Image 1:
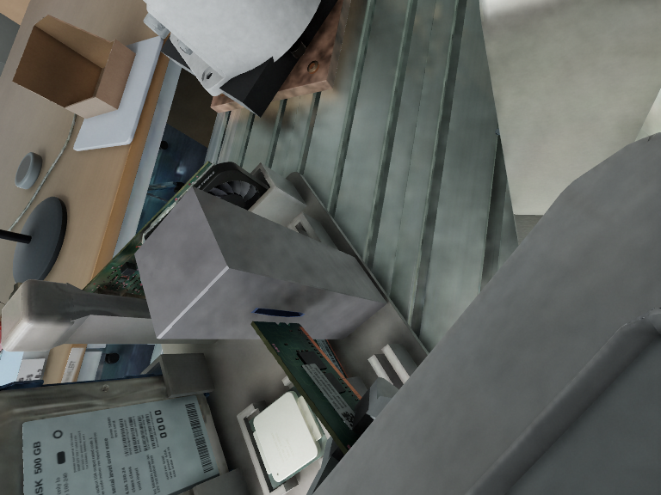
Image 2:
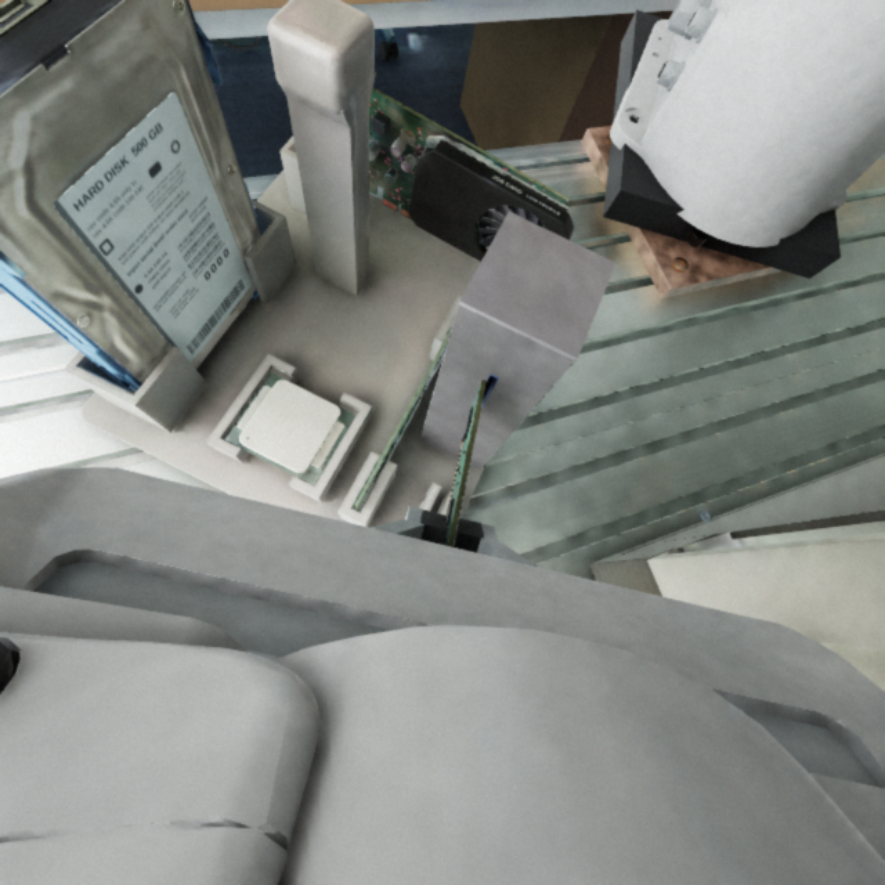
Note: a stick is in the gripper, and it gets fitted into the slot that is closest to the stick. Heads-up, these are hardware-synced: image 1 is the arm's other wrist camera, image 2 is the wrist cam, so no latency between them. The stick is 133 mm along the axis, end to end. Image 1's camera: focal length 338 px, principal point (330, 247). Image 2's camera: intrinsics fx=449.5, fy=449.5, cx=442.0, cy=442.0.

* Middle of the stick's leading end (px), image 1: (276, 323)
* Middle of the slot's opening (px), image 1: (280, 313)
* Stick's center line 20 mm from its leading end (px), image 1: (303, 356)
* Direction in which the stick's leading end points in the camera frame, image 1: [-0.62, -0.55, 0.56]
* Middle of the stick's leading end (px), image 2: (476, 397)
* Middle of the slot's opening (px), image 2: (483, 394)
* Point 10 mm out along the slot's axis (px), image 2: (474, 414)
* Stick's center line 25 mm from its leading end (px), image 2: (464, 456)
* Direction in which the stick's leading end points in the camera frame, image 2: [0.21, -0.92, 0.34]
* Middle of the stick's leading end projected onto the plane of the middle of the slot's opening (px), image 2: (480, 389)
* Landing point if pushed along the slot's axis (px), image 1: (273, 315)
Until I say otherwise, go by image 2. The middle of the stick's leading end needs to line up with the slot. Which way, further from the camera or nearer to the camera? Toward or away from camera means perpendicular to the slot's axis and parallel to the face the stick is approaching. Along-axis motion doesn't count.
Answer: Further
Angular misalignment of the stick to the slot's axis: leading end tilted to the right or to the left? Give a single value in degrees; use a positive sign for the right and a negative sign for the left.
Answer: -13
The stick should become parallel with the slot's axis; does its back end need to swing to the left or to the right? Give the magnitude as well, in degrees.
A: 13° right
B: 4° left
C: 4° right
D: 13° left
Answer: D
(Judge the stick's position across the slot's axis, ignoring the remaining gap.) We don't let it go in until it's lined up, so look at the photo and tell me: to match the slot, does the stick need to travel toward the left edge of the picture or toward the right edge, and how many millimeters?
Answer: Toward the right edge, 2 mm
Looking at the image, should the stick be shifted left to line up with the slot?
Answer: No
